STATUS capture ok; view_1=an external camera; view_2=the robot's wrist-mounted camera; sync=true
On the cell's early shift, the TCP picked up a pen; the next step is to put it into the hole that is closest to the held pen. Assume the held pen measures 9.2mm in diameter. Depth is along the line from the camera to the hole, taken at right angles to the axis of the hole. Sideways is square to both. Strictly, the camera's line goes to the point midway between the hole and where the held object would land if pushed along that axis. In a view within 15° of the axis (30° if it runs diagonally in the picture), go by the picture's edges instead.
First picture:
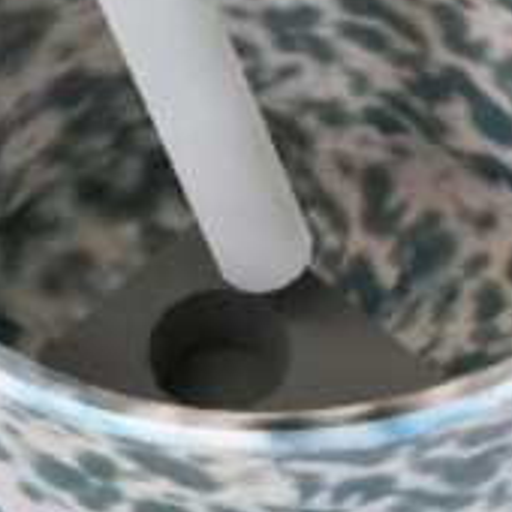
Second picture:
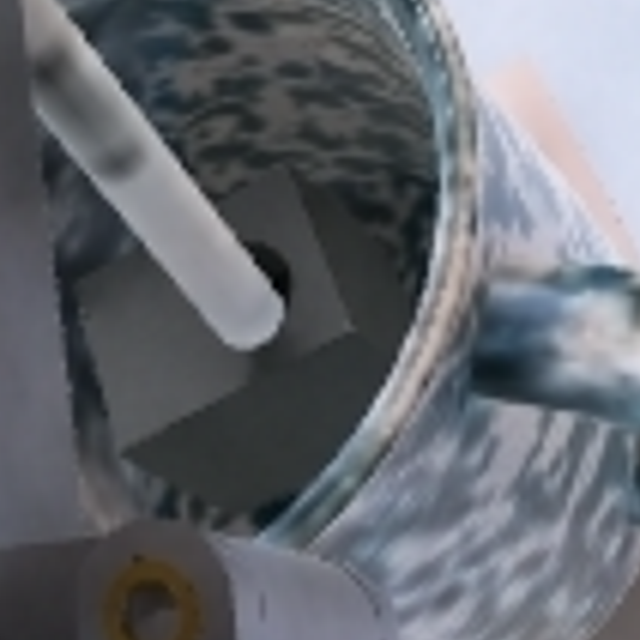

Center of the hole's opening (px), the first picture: (220, 350)
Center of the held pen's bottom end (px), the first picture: (268, 259)
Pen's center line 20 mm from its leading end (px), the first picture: (222, 153)
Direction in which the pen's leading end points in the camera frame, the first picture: [0.13, 0.45, 0.89]
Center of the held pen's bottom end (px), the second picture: (256, 324)
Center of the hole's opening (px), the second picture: (246, 289)
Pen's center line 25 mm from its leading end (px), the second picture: (173, 218)
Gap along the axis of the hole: 5.1 mm
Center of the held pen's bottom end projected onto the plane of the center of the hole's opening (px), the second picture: (274, 337)
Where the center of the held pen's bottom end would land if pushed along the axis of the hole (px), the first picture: (269, 287)
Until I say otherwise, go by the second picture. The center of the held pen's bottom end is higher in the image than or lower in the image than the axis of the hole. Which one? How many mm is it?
2.9 mm lower
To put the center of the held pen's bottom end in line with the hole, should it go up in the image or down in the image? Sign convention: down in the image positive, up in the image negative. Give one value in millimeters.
-2.9
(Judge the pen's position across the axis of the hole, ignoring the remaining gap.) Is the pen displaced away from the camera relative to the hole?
No
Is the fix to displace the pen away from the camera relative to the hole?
Yes
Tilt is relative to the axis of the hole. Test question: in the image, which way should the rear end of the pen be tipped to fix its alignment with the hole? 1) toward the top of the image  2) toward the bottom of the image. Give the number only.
2
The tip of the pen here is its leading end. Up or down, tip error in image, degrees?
Down 10°
